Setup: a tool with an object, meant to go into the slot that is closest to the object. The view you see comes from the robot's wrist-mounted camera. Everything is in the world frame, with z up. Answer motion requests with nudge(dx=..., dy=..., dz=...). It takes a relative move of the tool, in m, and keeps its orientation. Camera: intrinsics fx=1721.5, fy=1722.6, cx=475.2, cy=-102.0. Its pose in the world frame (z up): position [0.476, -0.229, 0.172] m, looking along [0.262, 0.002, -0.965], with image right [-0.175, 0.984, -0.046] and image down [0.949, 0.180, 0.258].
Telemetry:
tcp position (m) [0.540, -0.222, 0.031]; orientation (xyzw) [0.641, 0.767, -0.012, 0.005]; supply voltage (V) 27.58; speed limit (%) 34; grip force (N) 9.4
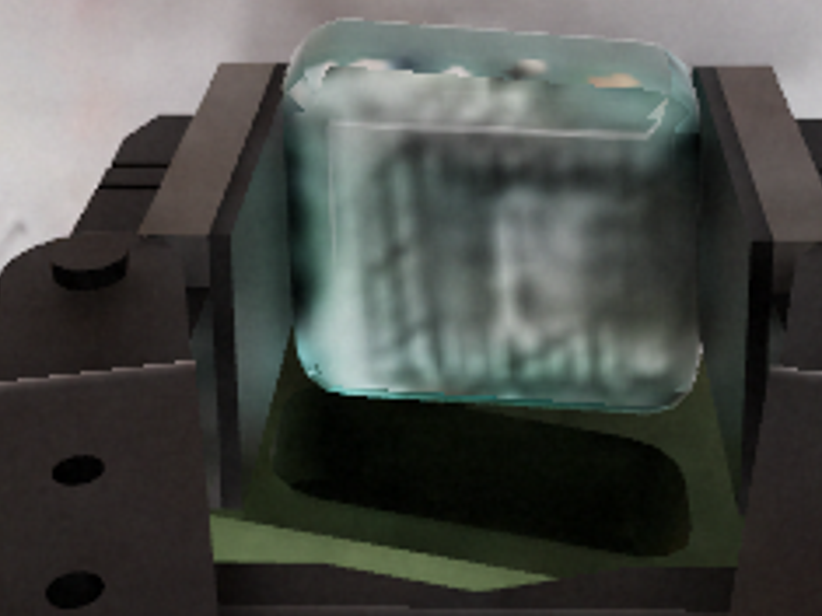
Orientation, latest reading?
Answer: [0.641, 0.767, -0.012, 0.005]
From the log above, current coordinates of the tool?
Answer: [0.540, -0.222, 0.031]
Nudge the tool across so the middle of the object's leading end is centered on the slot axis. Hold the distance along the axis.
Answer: nudge(dx=0.000, dy=0.000, dz=0.004)
